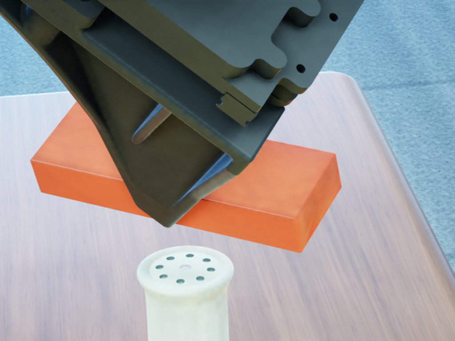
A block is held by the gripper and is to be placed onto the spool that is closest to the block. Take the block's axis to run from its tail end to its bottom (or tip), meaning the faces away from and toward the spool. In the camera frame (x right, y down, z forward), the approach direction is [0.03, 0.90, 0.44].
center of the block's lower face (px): (188, 189)
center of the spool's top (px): (185, 267)
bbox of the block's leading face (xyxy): [39, 132, 342, 254]
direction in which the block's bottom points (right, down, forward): [0.18, 0.73, 0.66]
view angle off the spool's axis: 60.6°
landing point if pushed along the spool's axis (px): (192, 275)
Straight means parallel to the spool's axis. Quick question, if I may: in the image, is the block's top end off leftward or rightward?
It is off 9.0° leftward.
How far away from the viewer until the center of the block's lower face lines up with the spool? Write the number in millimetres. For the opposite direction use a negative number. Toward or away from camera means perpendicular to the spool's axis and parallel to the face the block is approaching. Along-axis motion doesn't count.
4.8
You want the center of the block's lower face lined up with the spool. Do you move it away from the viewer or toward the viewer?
away
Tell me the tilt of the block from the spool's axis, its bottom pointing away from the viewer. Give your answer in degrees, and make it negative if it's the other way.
15.5
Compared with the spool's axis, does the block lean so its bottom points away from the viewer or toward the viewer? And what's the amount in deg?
15.5° away
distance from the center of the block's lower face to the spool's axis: 5.2 mm
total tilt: 17.8°
